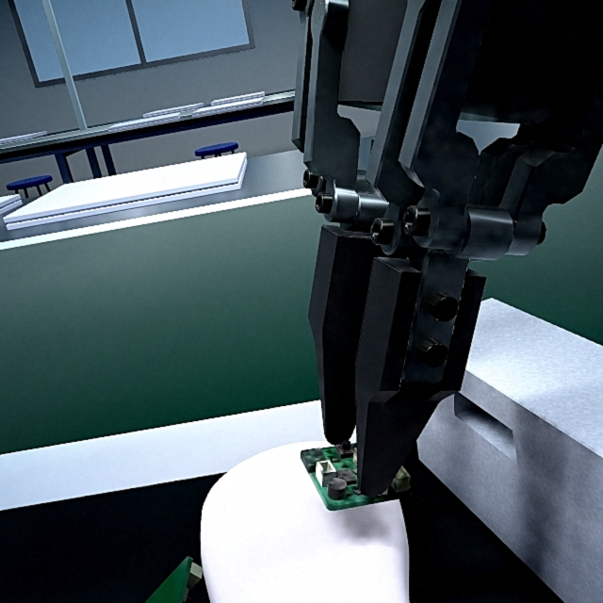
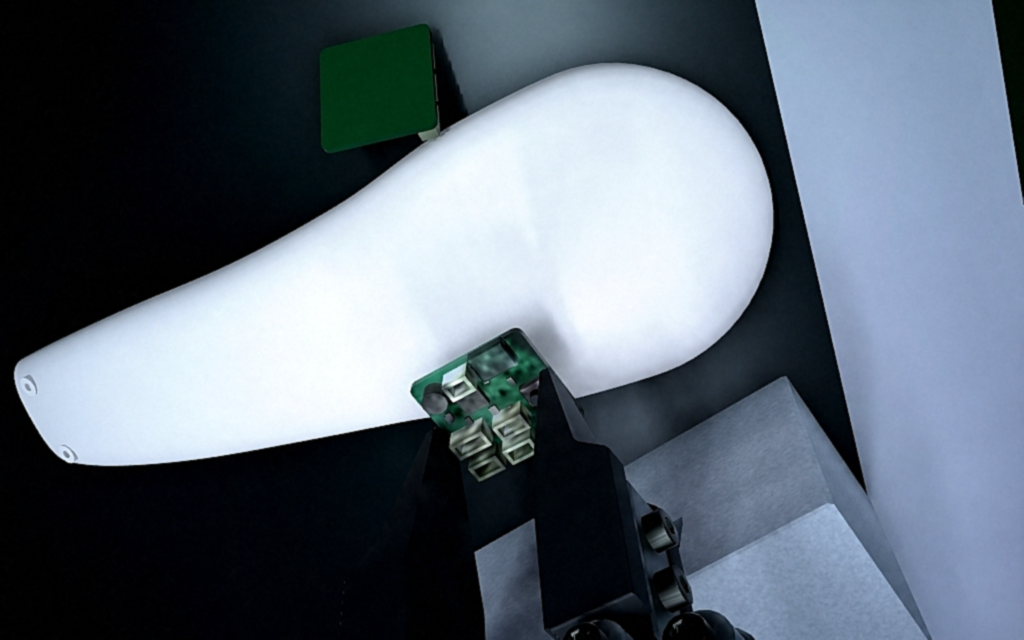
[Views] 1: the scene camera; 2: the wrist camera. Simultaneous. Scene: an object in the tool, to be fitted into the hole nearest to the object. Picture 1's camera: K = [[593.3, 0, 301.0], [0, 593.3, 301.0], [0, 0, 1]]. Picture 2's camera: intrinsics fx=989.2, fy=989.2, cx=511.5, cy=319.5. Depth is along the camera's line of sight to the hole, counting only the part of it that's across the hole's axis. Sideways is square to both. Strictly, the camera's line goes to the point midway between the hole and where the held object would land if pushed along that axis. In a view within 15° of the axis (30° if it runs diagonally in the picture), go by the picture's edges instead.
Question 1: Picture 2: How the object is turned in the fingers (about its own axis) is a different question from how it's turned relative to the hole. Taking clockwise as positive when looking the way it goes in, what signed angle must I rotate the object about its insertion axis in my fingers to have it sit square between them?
-2°

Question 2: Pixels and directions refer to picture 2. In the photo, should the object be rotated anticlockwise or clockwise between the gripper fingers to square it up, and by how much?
It should be rotated 2° anticlockwise between the fingers.

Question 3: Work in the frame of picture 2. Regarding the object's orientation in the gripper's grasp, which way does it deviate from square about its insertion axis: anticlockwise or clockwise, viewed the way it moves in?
Clockwise

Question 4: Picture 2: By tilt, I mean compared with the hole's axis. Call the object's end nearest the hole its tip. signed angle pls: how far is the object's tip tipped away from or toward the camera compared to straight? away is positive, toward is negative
+12°

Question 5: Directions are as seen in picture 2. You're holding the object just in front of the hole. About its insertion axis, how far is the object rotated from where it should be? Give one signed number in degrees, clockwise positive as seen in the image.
+3°

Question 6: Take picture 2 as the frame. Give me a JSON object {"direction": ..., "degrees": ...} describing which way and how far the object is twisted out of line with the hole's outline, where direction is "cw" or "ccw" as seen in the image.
{"direction": "cw", "degrees": 3}

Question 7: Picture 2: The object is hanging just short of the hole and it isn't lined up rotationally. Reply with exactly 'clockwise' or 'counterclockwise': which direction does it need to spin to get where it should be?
counterclockwise
